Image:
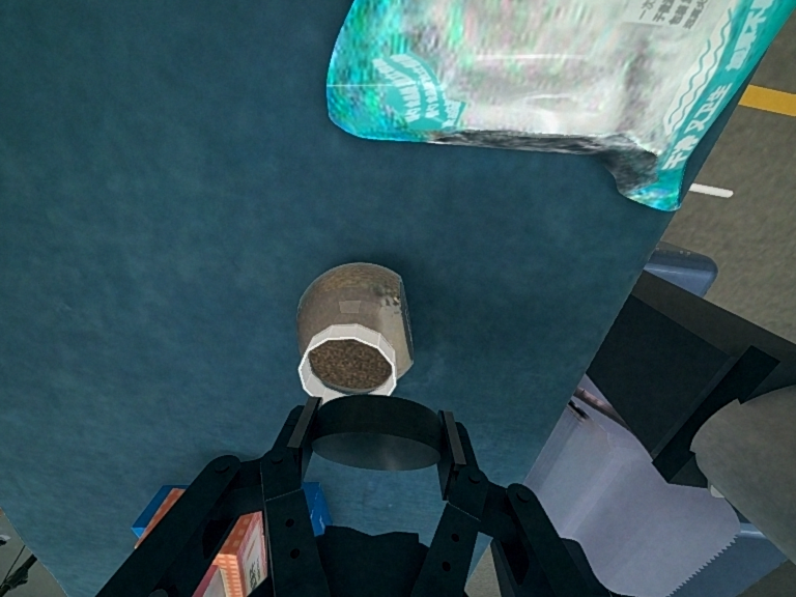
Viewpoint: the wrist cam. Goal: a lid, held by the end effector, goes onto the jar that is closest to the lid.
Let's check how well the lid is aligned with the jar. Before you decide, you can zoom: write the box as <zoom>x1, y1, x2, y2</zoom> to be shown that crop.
<zoom>260, 260, 540, 540</zoom>
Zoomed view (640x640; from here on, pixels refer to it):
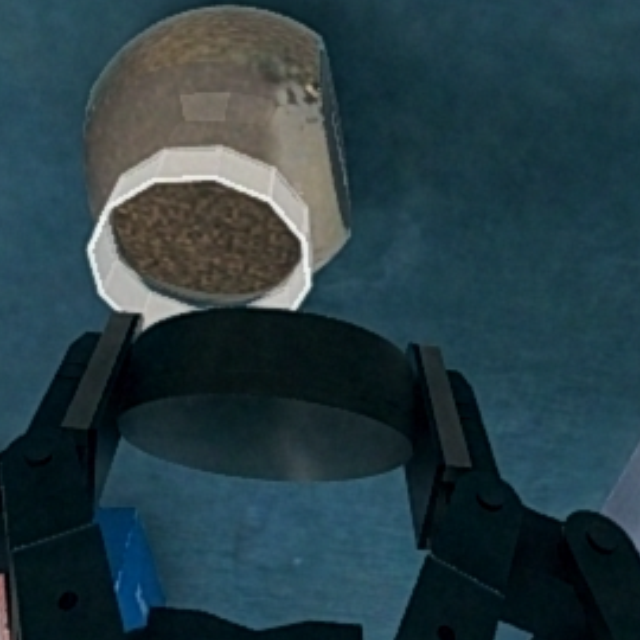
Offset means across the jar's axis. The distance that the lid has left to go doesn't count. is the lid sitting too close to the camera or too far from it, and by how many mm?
too far from the camera, 5 mm
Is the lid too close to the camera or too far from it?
Too far
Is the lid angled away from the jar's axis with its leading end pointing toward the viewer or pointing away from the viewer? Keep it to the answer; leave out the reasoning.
Toward
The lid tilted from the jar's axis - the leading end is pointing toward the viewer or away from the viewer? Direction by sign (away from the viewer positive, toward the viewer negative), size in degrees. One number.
-21.5
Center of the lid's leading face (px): [272, 366]
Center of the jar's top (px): [200, 268]
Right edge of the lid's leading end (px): [407, 382]
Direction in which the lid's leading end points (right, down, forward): [0.06, -0.74, 0.67]
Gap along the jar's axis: 23 mm
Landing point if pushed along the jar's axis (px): [279, 296]
